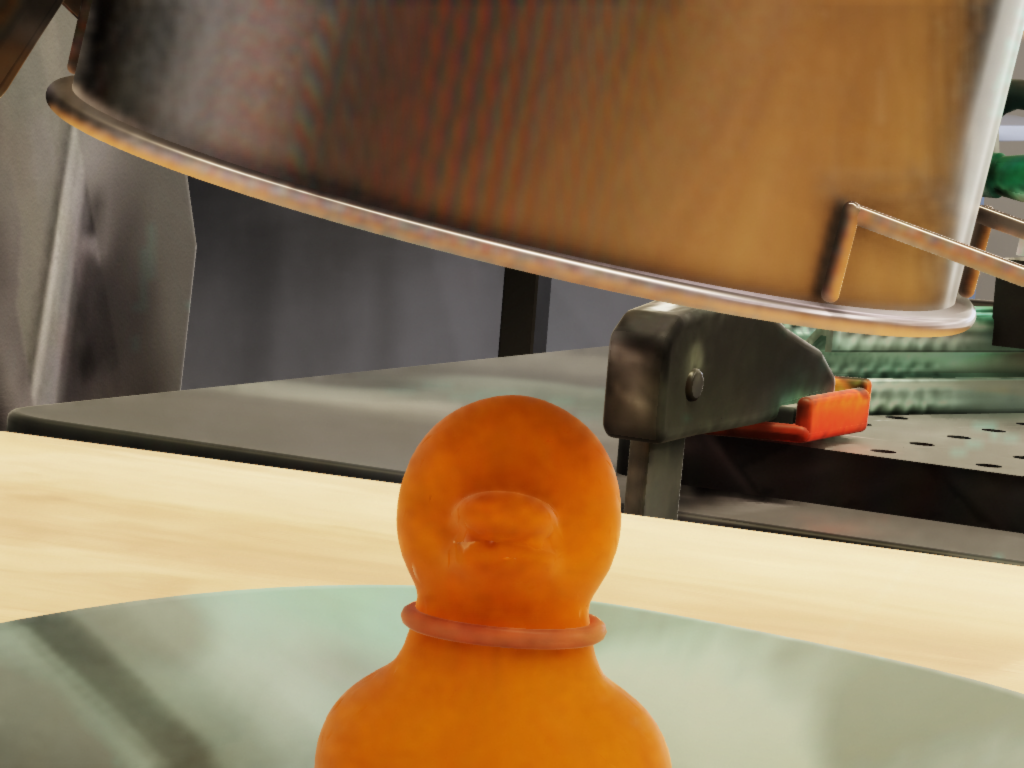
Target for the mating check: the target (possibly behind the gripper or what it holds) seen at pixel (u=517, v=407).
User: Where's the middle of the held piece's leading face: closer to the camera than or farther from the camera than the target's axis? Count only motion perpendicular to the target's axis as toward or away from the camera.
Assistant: Closer
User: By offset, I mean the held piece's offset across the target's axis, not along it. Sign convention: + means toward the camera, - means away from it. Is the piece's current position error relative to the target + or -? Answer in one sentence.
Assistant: The error is +.
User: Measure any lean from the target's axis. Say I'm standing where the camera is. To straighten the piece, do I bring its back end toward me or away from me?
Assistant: Away
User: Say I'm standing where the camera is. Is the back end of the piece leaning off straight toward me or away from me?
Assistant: Toward
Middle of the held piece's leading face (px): [509, 211]
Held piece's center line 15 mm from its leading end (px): [544, 67]
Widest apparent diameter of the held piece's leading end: 952 px
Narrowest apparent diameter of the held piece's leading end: 101 px
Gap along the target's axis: 2.05 cm
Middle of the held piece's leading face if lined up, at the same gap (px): [532, 210]
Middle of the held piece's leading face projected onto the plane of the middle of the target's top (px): [493, 411]
